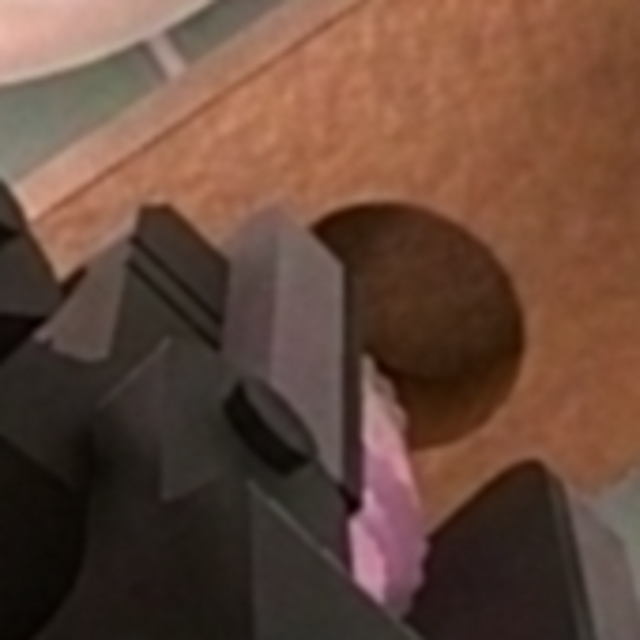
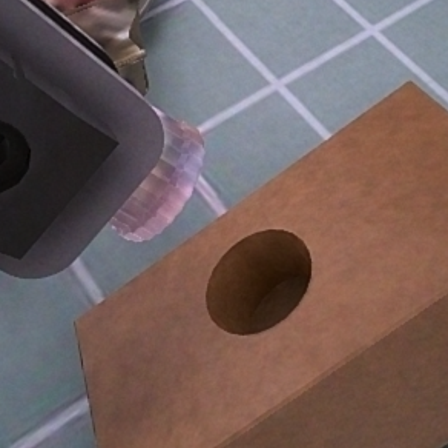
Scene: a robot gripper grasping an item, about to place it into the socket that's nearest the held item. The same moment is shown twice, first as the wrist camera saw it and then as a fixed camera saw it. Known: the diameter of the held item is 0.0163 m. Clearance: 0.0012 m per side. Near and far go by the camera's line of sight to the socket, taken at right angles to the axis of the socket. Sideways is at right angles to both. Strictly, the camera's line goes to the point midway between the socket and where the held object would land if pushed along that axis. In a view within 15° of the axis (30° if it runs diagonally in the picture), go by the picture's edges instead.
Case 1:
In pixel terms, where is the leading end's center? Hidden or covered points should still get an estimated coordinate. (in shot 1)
(276, 442)
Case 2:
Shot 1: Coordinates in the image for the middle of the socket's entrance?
(393, 327)
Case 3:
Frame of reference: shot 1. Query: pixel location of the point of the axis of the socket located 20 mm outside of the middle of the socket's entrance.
(329, 433)
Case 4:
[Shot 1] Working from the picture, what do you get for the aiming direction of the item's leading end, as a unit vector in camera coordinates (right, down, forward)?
[0.00, -0.15, 0.99]
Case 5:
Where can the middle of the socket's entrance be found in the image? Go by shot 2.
(257, 279)
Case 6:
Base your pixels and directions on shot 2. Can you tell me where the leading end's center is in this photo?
(165, 185)
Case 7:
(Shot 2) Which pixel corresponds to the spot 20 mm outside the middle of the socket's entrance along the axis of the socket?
(188, 205)
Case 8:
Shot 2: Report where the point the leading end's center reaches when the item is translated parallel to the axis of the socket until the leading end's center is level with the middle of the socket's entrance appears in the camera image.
(264, 290)
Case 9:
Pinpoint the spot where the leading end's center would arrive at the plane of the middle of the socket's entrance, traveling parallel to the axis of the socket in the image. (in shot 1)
(368, 297)
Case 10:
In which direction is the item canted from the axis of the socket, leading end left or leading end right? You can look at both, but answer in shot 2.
Right
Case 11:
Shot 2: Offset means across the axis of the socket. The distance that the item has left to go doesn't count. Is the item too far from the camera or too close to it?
Too close to the camera, by 2.7 mm.
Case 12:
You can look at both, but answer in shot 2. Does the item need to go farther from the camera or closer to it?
Farther from the camera, by 2.7 mm.
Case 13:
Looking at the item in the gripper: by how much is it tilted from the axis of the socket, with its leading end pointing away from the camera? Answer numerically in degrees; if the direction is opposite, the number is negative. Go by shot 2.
-10.8
